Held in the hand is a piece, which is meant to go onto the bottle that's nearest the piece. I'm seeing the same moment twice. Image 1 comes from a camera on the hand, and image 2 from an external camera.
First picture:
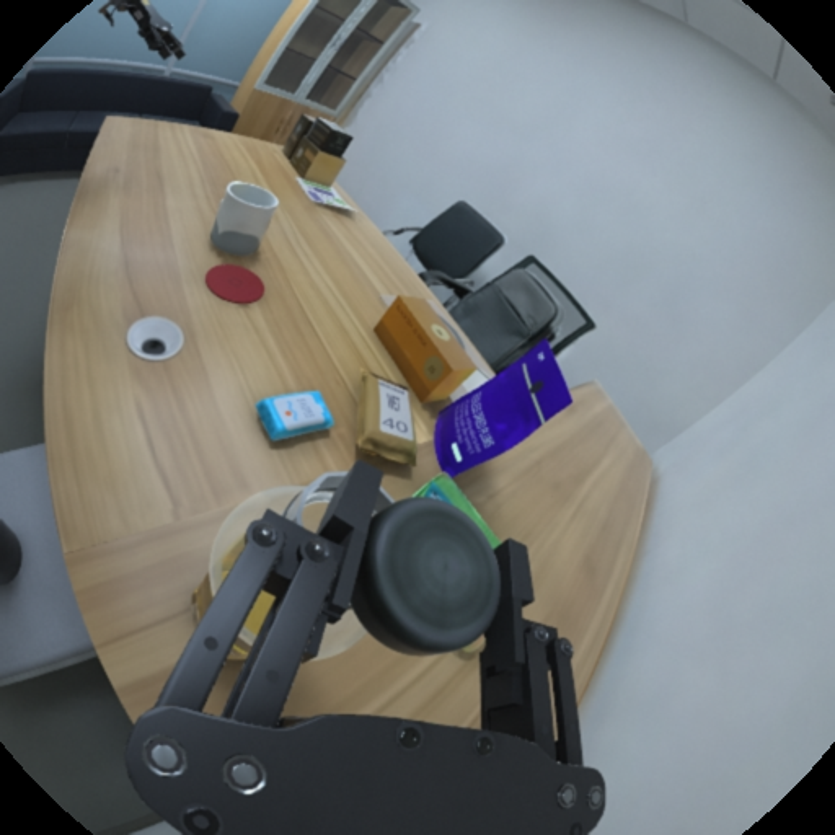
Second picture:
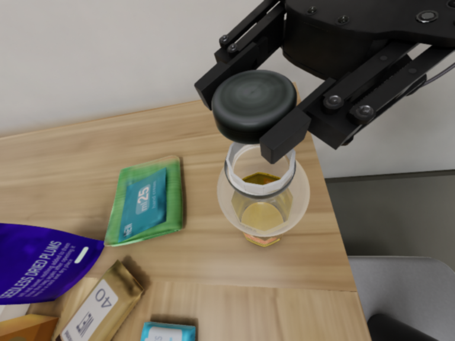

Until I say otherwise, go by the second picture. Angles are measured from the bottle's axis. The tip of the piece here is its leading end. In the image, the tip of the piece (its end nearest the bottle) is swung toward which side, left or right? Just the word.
left
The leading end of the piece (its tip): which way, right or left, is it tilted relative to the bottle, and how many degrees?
Left, 2°
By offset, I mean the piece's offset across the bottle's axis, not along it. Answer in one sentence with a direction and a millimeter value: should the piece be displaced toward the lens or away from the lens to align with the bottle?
It should be displaced 22 mm toward the lens.
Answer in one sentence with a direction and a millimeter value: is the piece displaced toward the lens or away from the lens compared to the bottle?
It is displaced 22 mm away from the lens.
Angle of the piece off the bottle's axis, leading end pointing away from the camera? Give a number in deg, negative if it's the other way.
0
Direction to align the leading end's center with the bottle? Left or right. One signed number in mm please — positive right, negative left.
2
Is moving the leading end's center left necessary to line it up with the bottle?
No
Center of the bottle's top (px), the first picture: [355, 525]
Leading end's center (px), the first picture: [416, 580]
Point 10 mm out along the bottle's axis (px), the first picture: [372, 512]
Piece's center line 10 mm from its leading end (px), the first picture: [438, 570]
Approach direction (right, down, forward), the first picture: [-0.57, 0.56, 0.60]
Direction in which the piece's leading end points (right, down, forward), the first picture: [-0.54, 0.56, 0.63]
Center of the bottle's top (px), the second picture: [259, 155]
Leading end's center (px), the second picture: [252, 113]
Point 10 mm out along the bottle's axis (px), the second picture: [259, 144]
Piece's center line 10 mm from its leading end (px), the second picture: [252, 97]
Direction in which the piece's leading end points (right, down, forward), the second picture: [0.16, 0.46, 0.87]
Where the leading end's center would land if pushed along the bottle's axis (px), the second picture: [253, 125]
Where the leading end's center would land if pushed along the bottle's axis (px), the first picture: [399, 587]
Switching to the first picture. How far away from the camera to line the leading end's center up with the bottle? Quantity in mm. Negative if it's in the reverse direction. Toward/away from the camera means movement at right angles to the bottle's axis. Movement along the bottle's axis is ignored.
-2
